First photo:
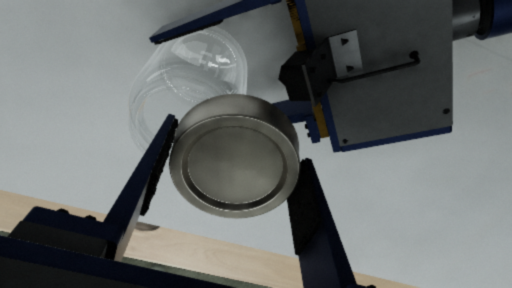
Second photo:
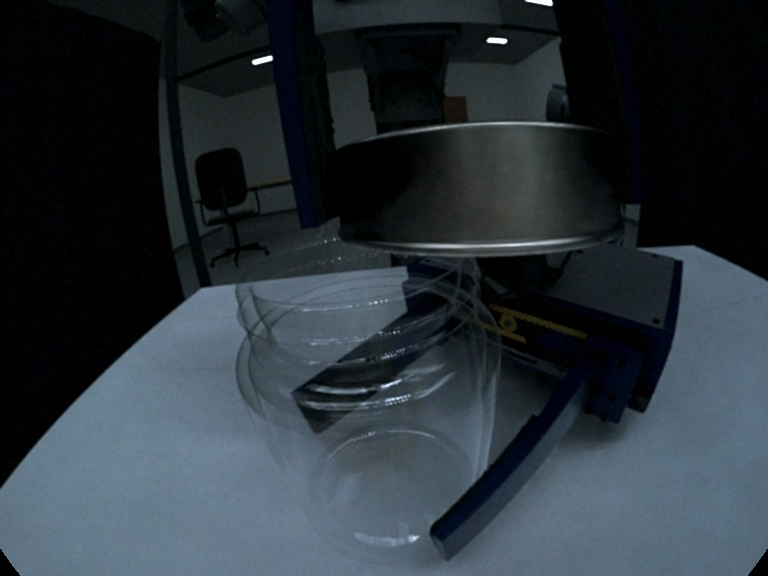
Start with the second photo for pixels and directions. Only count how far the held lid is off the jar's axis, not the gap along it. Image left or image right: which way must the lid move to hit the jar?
Image left

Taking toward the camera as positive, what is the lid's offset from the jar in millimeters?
-5.6 mm
